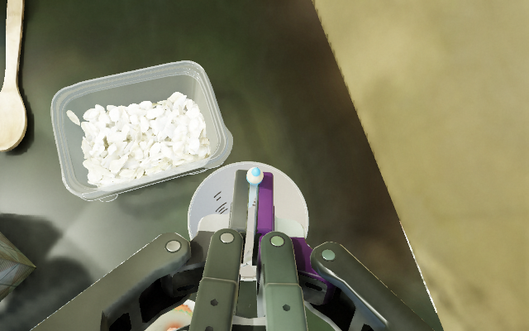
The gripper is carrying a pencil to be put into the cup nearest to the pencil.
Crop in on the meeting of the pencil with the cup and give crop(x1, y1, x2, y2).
crop(120, 61, 390, 331)
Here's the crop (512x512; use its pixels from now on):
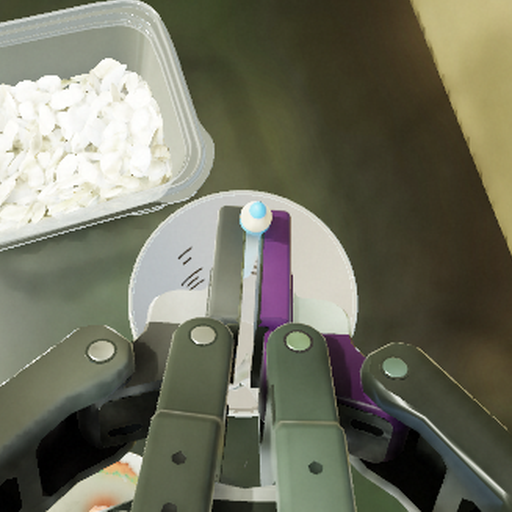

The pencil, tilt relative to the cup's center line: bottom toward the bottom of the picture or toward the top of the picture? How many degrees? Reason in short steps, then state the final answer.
Bottom at [243, 270]
50 mm back along its center line: [245, 260]
If it were straight, that would be at [247, 232]
The difference has a component of 26.5 px toward the bottom of the picture
At about 2.64 px/mm, that's 26.5 / 2.64 = 10.0 mm
Its top leans asin(10.0 / 50) = 12° that way, so its bottom points toward the top of the picture
=> 12° up

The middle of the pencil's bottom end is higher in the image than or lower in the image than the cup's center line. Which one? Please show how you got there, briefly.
Bottom at [243, 270], cup at [244, 297]
Gap along the axis ≈ 7.6 mm
Pushed straight in, it lands at [242, 275]
Its miss has a component of 21.9 px toward the top of the picture
Scale that way ≈ 2.27 px/mm
Offset = 21.9 / 2.27 = 9.6 mm
=> higher

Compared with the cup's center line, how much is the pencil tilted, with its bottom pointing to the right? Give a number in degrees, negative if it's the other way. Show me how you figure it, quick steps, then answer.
Bottom at [243, 270]
50 mm back along its center line: [245, 260]
If it were straight, that would be at [247, 232]
The difference has a component of 1.3 px to the left
At about 2.76 px/mm, that's 1.3 / 2.76 = 0.5 mm
Its top leans asin(0.5 / 50) = 1° that way, so its bottom points to the right
=> 1
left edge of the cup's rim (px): [132, 295]
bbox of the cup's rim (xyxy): [134, 194, 352, 410]
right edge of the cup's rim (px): [353, 298]
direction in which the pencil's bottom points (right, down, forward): [-0.06, 0.16, 0.98]
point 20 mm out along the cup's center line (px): [245, 285]
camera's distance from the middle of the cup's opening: 34.1 cm
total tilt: 12°
